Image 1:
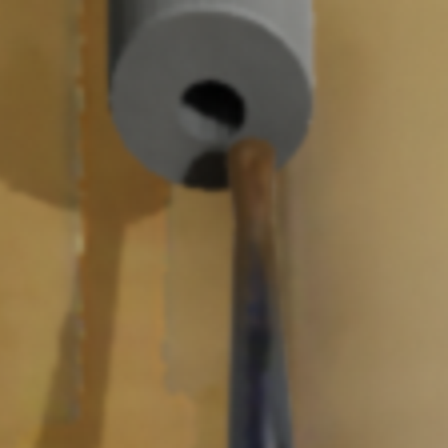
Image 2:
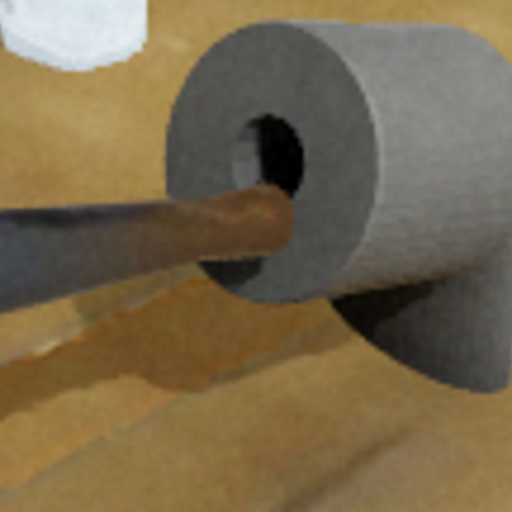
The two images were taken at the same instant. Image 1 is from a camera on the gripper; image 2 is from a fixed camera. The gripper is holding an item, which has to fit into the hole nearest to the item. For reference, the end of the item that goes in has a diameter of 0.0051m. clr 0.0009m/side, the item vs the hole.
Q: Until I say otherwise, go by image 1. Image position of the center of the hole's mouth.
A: (211, 112)
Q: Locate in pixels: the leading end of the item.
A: (251, 157)
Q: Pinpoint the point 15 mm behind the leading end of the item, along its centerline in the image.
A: (253, 300)
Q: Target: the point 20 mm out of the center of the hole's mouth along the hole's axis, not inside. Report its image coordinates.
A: (213, 305)
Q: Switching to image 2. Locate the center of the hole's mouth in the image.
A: (267, 162)
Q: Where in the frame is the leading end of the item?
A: (267, 219)
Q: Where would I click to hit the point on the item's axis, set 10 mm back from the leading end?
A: (162, 234)
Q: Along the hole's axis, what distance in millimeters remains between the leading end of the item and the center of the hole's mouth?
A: 2.8 mm
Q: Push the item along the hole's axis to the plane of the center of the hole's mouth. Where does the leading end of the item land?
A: (294, 216)
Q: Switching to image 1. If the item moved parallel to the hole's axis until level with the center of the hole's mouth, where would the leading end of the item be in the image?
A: (250, 131)
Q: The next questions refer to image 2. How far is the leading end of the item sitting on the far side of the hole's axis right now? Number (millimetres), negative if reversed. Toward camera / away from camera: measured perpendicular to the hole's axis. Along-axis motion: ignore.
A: -2.2
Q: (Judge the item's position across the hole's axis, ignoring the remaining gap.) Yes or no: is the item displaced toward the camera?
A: Yes
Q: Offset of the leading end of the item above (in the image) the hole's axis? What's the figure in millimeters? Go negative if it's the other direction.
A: -4.1
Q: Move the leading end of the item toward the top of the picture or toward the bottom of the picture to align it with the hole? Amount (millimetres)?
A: 4.1 mm up
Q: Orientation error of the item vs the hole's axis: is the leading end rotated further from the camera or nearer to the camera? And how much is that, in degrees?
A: 1° nearer
